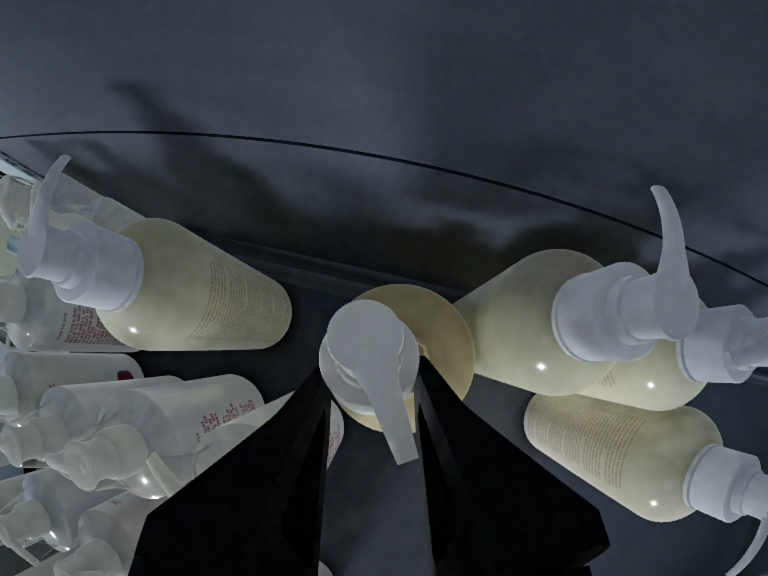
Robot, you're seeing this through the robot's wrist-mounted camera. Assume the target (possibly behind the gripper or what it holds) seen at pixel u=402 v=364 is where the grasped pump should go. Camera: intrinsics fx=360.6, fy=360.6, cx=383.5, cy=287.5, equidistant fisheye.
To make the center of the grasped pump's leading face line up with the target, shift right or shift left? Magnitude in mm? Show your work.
Leading end at (371, 371), target at (402, 364)
Gap along the axis ≈ 12.8 mm
Pushed straight on, it lands at (373, 368)
Its miss has a component of 29.4 px left
Scale that way ≈ 2.71 px/mm
Offset = 29.4 / 2.71 = 10.8 mm
Answer: Right, 10.8 mm
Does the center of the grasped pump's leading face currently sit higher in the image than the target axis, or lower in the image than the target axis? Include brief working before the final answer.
Leading end at (371, 371), target at (402, 364)
Gap along the axis ≈ 12.8 mm
Pushed straight on, it lands at (373, 368)
Its miss has a component of 4.9 px toward the bottom of the picture
Scale that way ≈ 2.68 px/mm
Offset = 4.9 / 2.68 = 1.8 mm
Answer: Lower
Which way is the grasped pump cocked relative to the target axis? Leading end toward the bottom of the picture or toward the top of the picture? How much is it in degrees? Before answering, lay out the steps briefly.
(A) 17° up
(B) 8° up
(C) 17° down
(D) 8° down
Leading end at (371, 371)
30 mm back along its center line: (366, 346)
If it were straight, that would be at (365, 381)
The difference has a component of 34.4 px toward the top of the picture
At about 3.92 px/mm, that's 34.4 / 3.92 = 8.8 mm
Its tail end leans asin(8.8 / 30) = 17° that way, so its leading end points toward the bottom of the picture
Answer: C
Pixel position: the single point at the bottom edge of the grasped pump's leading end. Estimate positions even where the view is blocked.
(371, 415)
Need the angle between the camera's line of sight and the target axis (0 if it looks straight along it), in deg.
4°
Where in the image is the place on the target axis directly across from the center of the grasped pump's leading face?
(404, 366)
